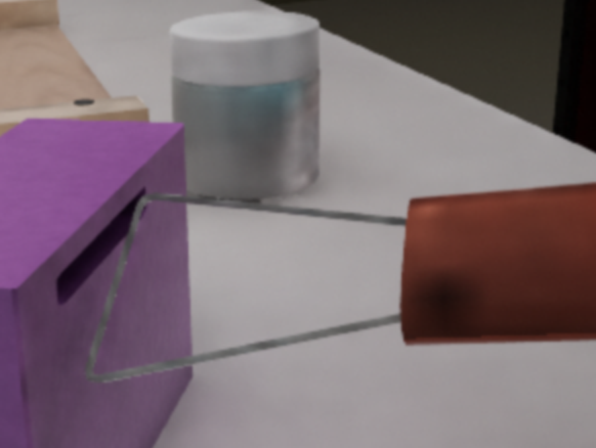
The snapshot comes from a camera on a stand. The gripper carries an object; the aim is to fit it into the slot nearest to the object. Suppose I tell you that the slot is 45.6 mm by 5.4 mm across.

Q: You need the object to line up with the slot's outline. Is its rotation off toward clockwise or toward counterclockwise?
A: It's off toward counterclockwise.
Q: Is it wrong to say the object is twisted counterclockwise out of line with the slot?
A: No
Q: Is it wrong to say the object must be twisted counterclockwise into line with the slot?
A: Yes
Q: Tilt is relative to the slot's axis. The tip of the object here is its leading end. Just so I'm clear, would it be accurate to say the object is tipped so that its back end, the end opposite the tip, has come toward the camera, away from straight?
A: Yes
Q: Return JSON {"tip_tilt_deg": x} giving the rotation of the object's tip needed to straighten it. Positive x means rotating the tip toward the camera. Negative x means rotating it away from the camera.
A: {"tip_tilt_deg": 6}
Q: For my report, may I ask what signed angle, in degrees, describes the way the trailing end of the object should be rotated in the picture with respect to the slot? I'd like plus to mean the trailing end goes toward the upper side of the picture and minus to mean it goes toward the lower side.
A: -7°
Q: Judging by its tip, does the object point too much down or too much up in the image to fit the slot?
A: down
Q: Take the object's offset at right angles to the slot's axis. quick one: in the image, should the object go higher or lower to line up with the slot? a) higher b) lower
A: a
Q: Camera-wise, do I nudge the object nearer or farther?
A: farther
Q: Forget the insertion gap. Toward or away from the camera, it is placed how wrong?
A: Too much toward the camera
